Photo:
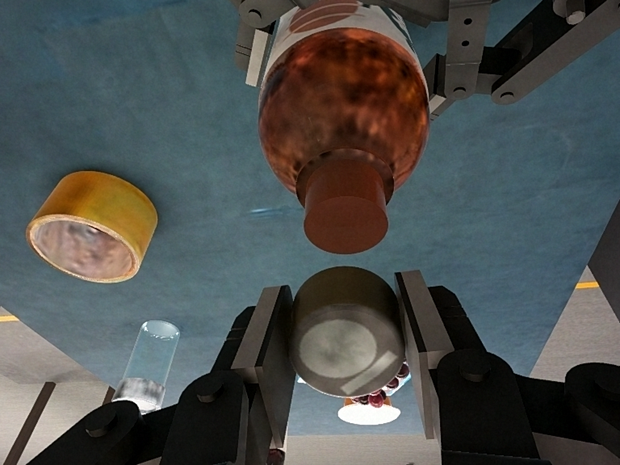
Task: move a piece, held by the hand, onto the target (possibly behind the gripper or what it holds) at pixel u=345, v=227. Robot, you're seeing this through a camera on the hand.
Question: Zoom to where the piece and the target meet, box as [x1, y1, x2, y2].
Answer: [240, 160, 500, 420]
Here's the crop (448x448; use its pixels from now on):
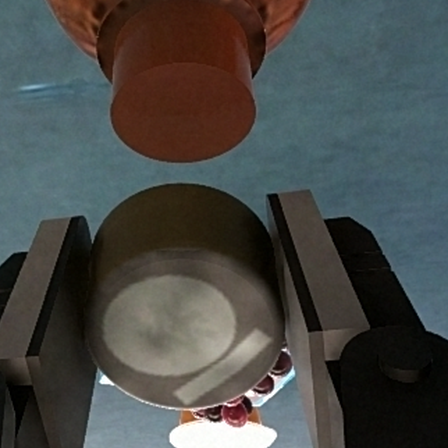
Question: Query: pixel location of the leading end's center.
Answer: (181, 264)
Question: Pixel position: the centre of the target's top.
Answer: (182, 116)
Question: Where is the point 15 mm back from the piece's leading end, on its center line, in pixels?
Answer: (183, 321)
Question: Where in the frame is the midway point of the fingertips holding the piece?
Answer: (181, 274)
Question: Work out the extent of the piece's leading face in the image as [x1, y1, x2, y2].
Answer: [90, 181, 275, 339]
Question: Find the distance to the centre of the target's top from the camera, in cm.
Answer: 11.7 cm
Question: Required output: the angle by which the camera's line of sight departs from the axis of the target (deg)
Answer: 46°
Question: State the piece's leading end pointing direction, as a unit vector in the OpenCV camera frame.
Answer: [0.07, -0.37, 0.93]
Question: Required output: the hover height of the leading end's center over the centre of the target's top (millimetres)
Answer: 20.5 mm
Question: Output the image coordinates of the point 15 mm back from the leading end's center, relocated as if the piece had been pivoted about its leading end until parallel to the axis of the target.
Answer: (184, 350)
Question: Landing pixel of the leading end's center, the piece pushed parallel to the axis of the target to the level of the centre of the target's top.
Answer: (179, 169)
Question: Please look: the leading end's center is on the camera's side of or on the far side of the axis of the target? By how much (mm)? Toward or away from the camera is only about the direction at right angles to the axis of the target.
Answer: Far side, 14.3 mm
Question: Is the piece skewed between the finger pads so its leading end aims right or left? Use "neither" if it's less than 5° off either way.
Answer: neither
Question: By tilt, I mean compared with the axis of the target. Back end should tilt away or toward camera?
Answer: away
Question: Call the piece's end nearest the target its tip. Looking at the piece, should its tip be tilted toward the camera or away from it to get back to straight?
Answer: toward
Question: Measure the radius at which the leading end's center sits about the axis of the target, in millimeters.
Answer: 14.3 mm
